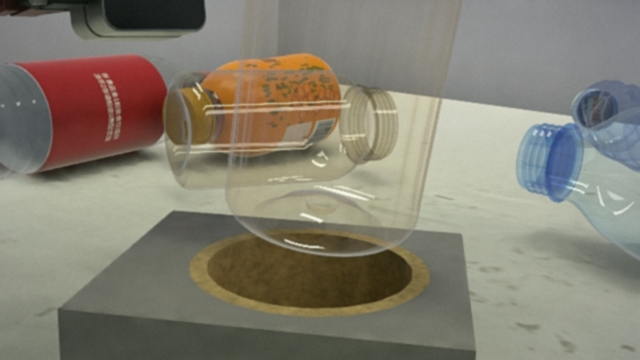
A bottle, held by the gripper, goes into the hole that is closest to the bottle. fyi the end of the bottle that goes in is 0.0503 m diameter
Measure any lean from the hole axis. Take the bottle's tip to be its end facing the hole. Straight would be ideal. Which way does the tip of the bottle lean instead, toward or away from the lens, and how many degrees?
Away from the lens, 6°
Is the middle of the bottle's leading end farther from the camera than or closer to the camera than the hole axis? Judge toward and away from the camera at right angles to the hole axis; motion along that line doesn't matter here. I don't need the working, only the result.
Closer
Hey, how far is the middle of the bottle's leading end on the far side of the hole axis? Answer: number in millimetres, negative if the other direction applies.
-2
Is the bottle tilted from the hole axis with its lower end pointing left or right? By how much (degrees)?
Left, 6°
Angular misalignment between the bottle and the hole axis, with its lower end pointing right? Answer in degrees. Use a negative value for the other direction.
-6
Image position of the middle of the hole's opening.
(310, 265)
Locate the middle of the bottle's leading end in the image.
(318, 222)
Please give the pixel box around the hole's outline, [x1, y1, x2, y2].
[207, 233, 412, 308]
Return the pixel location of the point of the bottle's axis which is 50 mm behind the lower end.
(348, 33)
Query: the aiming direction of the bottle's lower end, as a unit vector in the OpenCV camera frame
[-0.14, 0.93, 0.35]
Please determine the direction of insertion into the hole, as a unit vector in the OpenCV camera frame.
[-0.04, 0.97, 0.25]
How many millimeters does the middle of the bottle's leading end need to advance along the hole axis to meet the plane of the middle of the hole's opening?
13 mm
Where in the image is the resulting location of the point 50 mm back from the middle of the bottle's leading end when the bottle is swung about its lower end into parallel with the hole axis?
(326, 29)
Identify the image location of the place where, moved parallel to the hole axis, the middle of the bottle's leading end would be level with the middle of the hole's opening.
(316, 268)
